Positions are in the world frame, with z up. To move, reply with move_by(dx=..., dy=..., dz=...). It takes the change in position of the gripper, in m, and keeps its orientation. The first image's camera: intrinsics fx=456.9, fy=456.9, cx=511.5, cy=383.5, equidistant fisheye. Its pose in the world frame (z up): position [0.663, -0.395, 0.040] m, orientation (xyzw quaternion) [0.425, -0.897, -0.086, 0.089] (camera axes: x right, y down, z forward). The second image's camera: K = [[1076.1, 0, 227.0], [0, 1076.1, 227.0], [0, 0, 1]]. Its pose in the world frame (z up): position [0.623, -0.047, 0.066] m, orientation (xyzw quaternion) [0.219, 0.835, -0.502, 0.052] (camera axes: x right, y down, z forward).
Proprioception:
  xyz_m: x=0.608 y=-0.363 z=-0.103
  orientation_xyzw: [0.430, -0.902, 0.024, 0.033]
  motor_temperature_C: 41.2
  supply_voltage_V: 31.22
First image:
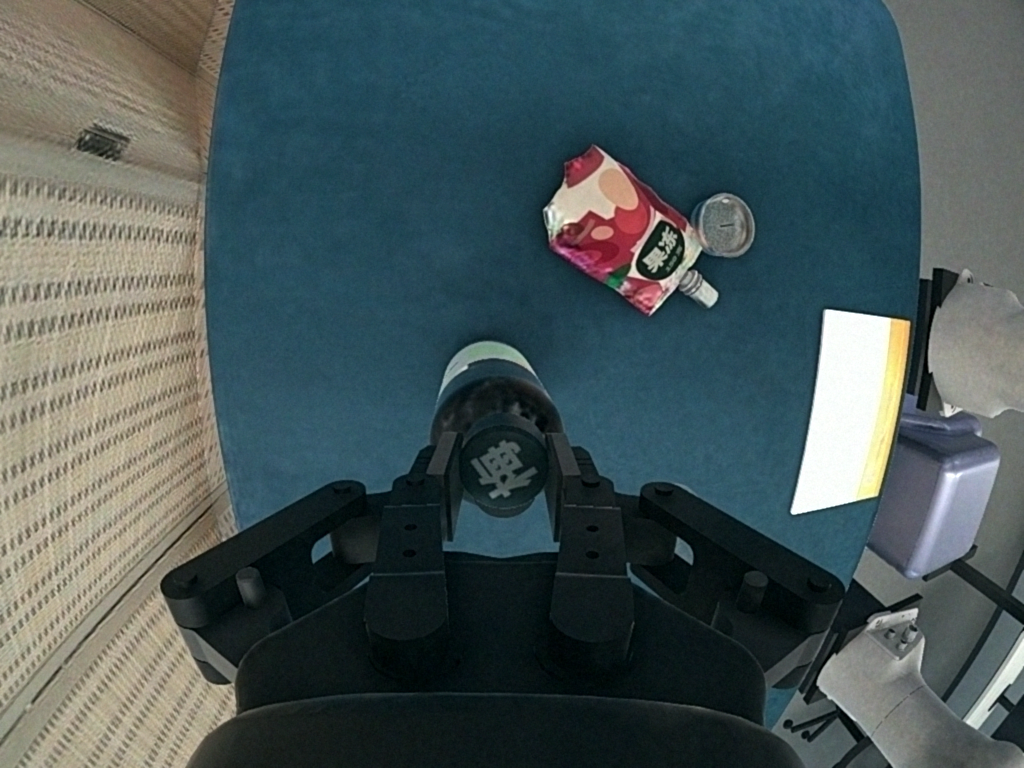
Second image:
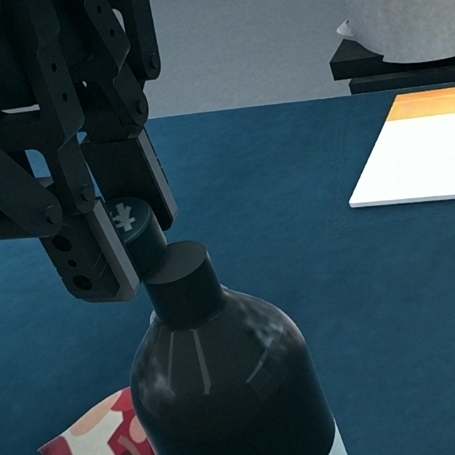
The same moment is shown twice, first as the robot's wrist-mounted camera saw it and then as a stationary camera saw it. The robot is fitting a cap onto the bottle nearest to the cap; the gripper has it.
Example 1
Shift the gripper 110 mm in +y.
move_by(dx=0.000, dy=0.110, dz=0.000)
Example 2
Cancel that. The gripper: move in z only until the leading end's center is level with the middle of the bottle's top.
move_by(dx=0.000, dy=0.000, dz=-0.003)
